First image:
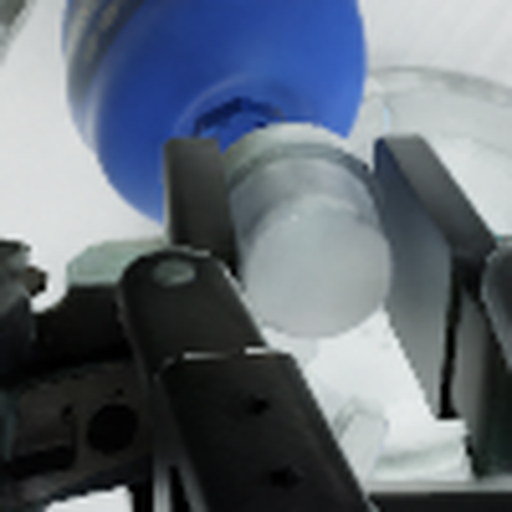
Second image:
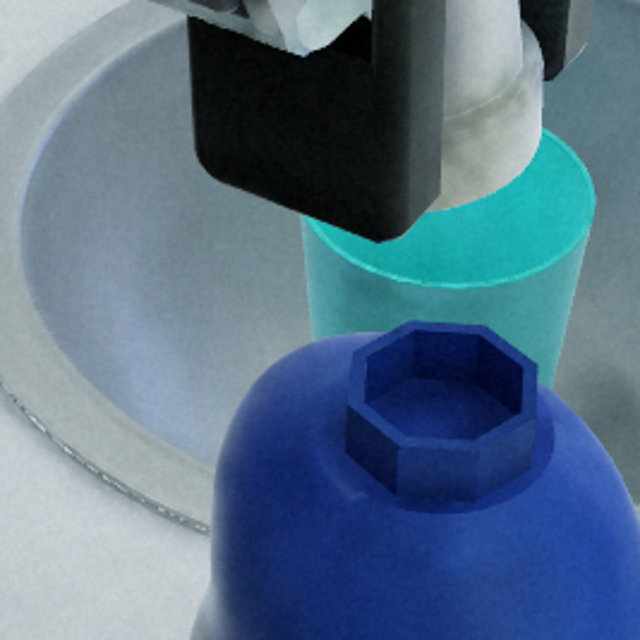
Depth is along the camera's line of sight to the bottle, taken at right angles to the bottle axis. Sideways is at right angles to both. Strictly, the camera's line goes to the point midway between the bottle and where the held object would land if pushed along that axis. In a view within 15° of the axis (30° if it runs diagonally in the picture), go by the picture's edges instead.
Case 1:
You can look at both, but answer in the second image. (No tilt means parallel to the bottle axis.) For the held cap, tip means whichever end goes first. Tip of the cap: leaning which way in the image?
Right
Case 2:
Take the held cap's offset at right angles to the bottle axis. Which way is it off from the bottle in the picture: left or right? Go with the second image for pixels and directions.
Left
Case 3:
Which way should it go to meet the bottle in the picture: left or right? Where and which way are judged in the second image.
Right
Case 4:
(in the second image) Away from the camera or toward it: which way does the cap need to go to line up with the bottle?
toward
